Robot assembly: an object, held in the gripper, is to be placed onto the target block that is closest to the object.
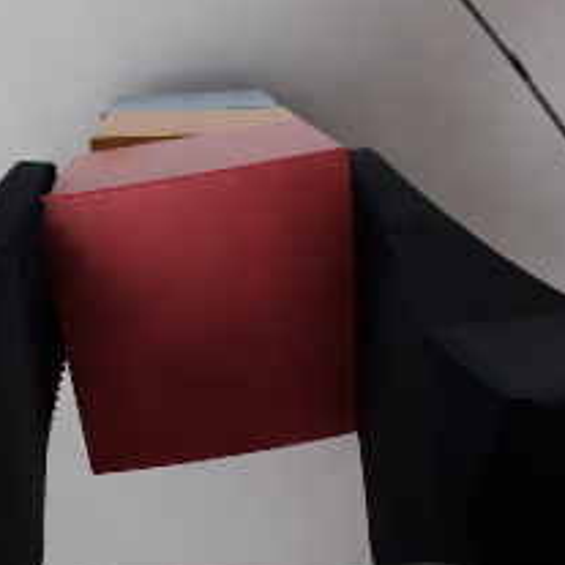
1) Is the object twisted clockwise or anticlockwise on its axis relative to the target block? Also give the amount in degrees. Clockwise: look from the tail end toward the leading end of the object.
8° anticlockwise
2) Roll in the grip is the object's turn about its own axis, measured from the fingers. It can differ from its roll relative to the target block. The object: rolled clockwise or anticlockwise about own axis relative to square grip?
Anticlockwise
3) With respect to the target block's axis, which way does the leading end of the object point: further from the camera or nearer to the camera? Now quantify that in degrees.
1° further
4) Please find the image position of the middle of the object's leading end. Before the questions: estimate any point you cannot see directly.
(204, 247)
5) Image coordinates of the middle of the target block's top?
(205, 243)
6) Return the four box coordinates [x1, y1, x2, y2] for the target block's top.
[87, 128, 316, 348]
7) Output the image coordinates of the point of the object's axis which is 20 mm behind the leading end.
(209, 281)
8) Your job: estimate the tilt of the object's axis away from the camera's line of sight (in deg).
15
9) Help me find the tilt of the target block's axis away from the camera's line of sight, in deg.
16
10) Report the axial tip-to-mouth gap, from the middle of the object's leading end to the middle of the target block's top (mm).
2.9
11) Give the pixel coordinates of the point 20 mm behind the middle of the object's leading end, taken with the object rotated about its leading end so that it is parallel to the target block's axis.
(209, 283)
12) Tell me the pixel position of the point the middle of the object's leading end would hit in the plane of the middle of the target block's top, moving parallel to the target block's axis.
(203, 243)
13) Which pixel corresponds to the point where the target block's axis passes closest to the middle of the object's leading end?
(205, 248)
